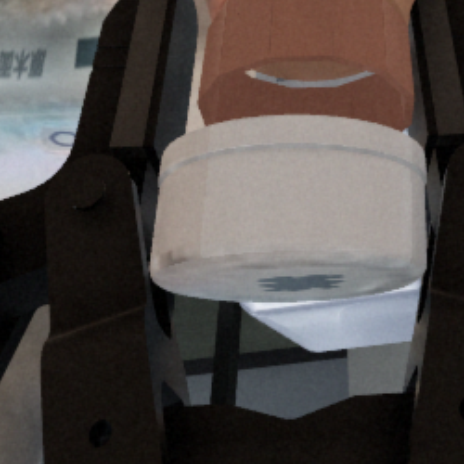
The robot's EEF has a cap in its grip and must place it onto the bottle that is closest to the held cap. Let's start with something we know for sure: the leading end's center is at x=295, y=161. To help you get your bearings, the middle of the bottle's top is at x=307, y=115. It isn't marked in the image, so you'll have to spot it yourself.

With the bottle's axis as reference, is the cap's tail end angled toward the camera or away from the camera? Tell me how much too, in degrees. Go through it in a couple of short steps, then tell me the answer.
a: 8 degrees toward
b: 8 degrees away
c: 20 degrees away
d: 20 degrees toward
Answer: If it were straight, the cap would be seen about 65° from end-on
It's seen about 73° from end-on
Its tail end leans 73 - 65 = 8° away from the camera, so its leading end points toward the camera
So: b

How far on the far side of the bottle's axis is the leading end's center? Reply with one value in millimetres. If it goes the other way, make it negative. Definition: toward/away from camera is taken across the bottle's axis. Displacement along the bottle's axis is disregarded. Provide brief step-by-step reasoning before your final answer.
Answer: Leading end at x=295, y=161, bottle at x=307, y=115
Gap along the axis ≈ 6.6 mm
Pushed straight on, it lands at x=296, y=123
Its miss has a component of 7.6 px away from the camera
Scale that way ≈ 2.97 px/mm
Offset = 7.6 / 2.97 = 2.6 mm
So: 2.6

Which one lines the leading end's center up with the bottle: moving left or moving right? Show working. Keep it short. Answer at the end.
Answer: Leading end at x=295, y=161, bottle at x=307, y=115
Gap along the axis ≈ 6.6 mm
Pushed straight on, it lands at x=296, y=123
Its miss has a component of 11.3 px left
Scale that way ≈ 6.16 px/mm
Offset = 11.3 / 6.16 = 1.8 mm
So: right

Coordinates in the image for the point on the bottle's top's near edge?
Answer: x=309, y=55

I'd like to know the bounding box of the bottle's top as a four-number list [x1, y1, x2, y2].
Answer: [197, 56, 414, 162]

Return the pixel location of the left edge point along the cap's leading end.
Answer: x=163, y=162

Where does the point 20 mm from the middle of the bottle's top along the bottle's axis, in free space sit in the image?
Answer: x=306, y=244

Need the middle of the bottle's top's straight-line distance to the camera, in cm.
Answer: 11.6 cm

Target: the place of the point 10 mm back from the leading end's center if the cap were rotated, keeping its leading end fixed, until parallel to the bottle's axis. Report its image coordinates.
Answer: x=293, y=226
